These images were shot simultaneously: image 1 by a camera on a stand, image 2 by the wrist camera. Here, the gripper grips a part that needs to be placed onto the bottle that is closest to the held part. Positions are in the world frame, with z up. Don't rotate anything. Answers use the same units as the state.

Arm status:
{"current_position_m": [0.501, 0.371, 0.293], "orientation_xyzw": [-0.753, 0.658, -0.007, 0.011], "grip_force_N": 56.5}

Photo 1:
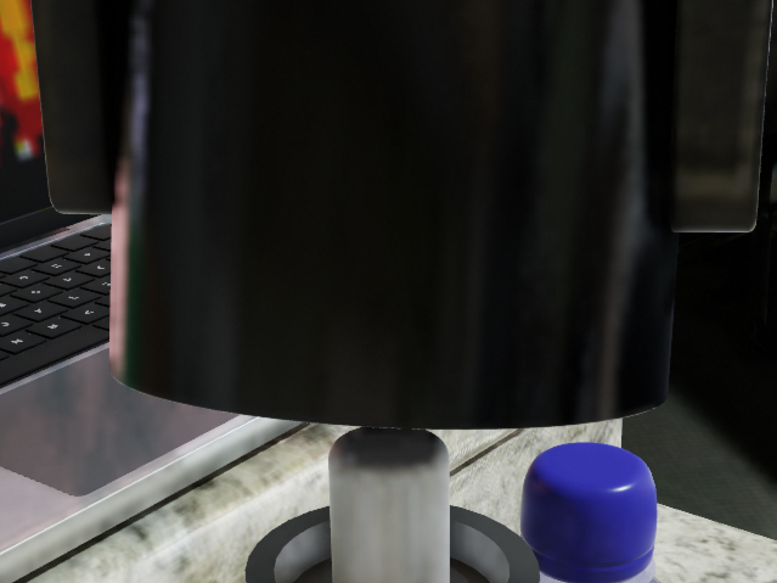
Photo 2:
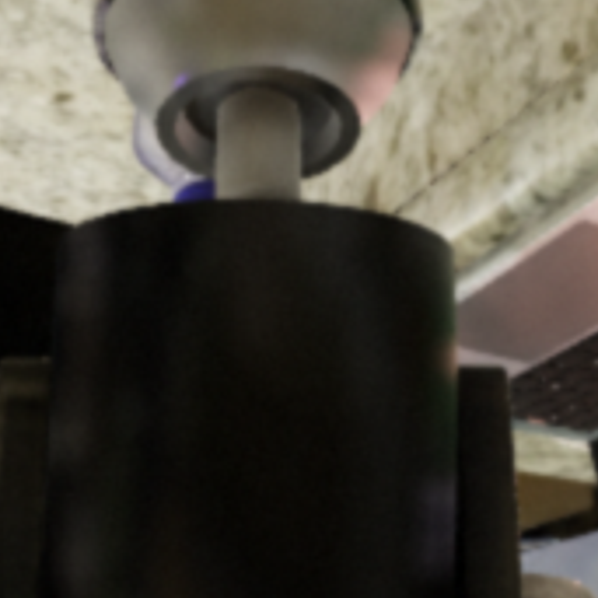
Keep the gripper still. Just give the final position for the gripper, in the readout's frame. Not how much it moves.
[0.501, 0.371, 0.293]

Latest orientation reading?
[-0.753, 0.658, -0.007, 0.011]

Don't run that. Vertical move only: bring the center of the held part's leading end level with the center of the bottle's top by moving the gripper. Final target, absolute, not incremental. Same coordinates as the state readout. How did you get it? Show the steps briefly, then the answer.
Now at [0.501, 0.371, 0.293]
Move by [0.000, 0.000, -0.009]
x: 0.501 + 0.000 = 0.501
y: 0.371 + 0.000 = 0.371
z: 0.293 - 0.009 = 0.284
=> [0.501, 0.371, 0.284]
